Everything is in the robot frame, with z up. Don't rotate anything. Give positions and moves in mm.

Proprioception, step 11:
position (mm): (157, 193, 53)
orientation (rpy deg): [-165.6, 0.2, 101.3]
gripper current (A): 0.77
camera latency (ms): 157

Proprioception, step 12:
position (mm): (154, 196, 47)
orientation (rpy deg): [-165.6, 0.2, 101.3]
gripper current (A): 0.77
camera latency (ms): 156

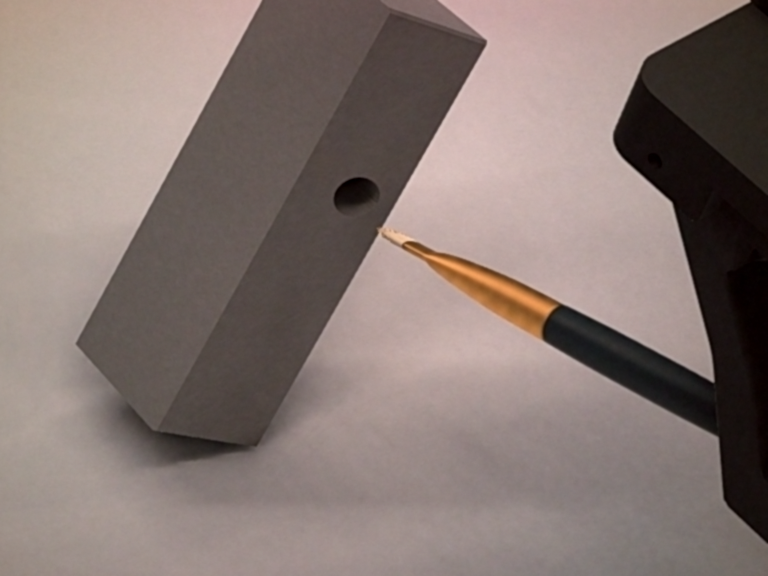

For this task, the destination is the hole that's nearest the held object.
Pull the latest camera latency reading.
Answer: 156 ms

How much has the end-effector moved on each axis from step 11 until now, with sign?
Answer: (-3, 3, -6)

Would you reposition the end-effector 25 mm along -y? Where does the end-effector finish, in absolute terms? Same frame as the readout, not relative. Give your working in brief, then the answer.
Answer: Now at (154, 196, 47)
Move by (0, -25, 0)
x: 154 + 0 = 154
y: 196 - 25 = 171
z: 47 + 0 = 47
Final answer: (154, 171, 47)
